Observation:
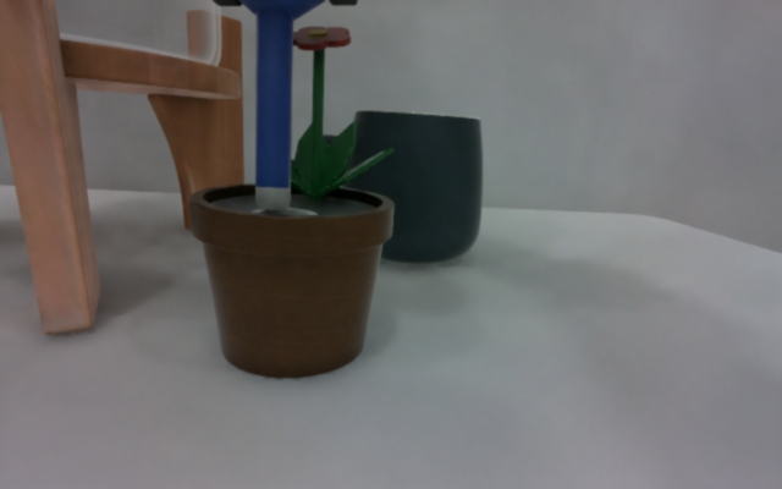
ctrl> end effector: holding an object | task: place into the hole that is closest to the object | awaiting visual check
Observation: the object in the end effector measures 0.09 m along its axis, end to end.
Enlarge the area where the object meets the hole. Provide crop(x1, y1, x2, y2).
crop(200, 110, 340, 250)
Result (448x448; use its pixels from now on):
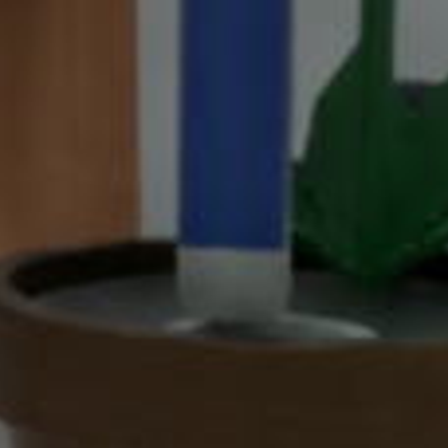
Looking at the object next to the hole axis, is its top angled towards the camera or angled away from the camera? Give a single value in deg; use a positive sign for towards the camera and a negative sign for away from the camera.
-7
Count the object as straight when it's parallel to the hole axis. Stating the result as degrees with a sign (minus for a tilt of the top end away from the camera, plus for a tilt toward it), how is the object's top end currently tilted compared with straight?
-7°
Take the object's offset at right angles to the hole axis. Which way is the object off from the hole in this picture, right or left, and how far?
Left, 3.3 mm
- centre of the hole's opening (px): [268, 335]
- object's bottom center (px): [233, 319]
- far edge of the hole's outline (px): [267, 320]
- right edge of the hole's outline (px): [345, 336]
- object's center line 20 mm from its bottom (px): [235, 113]
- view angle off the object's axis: 86°
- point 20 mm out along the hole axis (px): [268, 131]
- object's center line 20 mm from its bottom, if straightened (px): [232, 112]
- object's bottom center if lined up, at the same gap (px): [268, 319]
